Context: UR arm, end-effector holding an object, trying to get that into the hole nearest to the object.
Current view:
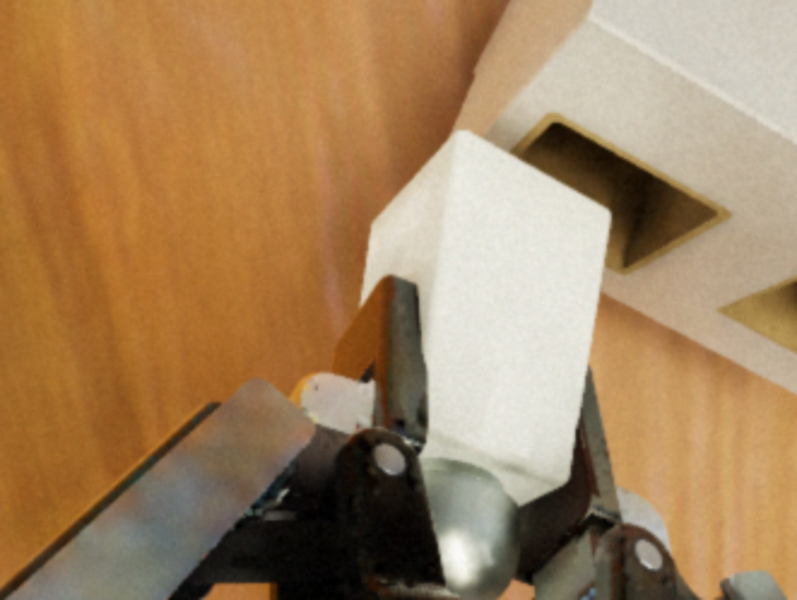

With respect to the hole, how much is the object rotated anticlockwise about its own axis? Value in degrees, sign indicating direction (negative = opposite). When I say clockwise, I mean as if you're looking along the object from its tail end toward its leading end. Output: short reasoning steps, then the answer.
Across its leading end, its midline runs from (412, 176) to (559, 253)
Matched to the hole, that would run from (407, 182) to (565, 247)
So it's rolled about 7° clockwise
Final answer: -7

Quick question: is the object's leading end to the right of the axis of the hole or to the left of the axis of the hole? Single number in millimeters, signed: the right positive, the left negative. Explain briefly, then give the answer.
Leading end at (488, 215), hole at (592, 203)
Gap along the axis ≈ 9.3 mm
Pushed straight in, it lands at (503, 177)
Its miss has a component of 92.0 px to the left
Scale that way ≈ 5.03 px/mm
Offset = 92.0 / 5.03 = 18.3 mm
Final answer: -18.3

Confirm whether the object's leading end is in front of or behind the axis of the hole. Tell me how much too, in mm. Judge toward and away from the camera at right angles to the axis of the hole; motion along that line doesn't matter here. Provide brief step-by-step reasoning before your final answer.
Leading end at (488, 215), hole at (592, 203)
Gap along the axis ≈ 9.3 mm
Pushed straight in, it lands at (503, 177)
Its miss has a component of 6.3 px away from the viewer
Scale that way ≈ 2.6 px/mm
Offset = 6.3 / 2.6 = 2.4 mm
Final answer: behind, 2.4 mm

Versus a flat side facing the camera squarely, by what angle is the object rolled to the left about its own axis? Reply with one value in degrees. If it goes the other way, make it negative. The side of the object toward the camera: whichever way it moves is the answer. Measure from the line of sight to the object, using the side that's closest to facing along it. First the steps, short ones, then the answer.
Across its leading end, its midline runs from (412, 176) to (559, 253)
Square to the camera, that would run from (400, 202) to (576, 229)
So it's rolled about 28° to the right
Final answer: -28

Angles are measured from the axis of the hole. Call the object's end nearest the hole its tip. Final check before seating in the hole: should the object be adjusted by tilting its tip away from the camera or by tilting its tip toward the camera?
It should be adjusted by tilting its tip 13° toward the camera.

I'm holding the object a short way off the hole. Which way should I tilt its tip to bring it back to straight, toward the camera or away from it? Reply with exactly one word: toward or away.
toward

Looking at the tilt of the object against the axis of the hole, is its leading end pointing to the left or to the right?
left

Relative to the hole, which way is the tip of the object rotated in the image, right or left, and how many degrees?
Left, 10 degrees

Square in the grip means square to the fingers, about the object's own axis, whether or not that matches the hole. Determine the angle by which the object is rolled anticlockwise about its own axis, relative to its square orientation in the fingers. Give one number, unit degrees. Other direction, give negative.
-2
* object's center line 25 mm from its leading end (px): (472, 319)
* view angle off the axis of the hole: 59°
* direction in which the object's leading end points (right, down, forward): [0.14, -0.82, 0.56]
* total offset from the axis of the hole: 18.5 mm
